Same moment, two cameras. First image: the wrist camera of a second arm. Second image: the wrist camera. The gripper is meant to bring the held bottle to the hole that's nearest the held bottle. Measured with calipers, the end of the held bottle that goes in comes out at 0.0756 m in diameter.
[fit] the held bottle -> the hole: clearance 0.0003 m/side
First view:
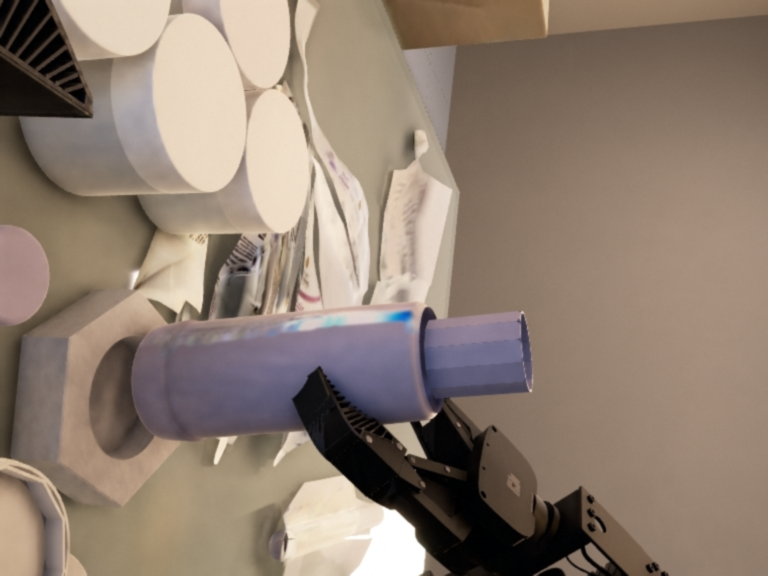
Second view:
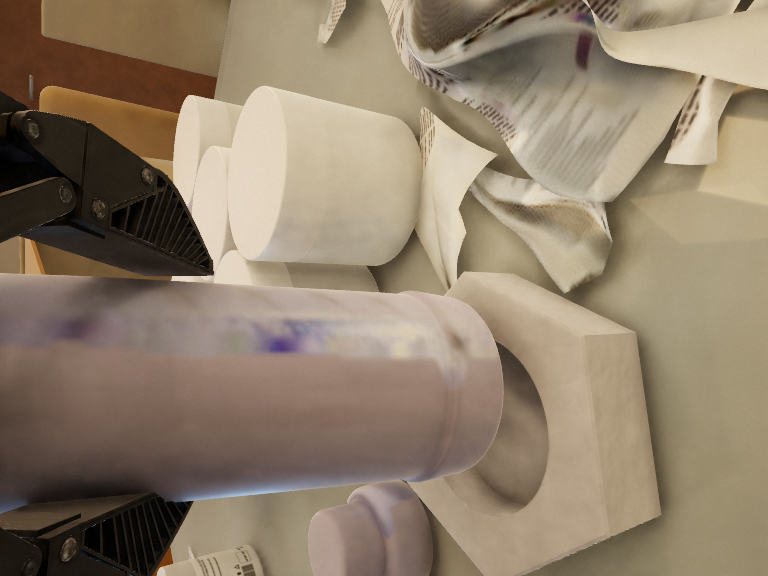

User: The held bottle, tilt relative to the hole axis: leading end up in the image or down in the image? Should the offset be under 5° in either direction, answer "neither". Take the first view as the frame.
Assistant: Down
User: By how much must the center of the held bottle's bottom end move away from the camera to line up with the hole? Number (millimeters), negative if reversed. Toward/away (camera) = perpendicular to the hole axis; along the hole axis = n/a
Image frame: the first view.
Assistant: -15.4
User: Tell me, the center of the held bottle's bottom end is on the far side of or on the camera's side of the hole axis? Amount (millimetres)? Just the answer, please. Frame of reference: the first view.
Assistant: 15.4 mm to the far side
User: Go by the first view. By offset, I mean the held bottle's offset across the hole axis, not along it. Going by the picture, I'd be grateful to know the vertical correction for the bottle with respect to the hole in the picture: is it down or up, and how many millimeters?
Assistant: Down, 10.2 mm
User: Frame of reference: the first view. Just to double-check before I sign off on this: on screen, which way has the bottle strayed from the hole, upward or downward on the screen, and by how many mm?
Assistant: Upward, 10.2 mm
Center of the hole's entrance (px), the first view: (131, 397)
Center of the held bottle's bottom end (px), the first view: (162, 382)
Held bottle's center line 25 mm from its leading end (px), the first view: (196, 379)
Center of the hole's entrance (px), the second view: (477, 423)
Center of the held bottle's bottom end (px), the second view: (454, 382)
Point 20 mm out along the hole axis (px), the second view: (442, 429)
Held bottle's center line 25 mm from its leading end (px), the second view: (403, 383)
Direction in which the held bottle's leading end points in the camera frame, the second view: [0.89, 0.07, 0.45]
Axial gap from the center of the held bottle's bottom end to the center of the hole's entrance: 11.1 mm
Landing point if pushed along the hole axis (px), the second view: (473, 380)
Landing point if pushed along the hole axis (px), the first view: (147, 381)
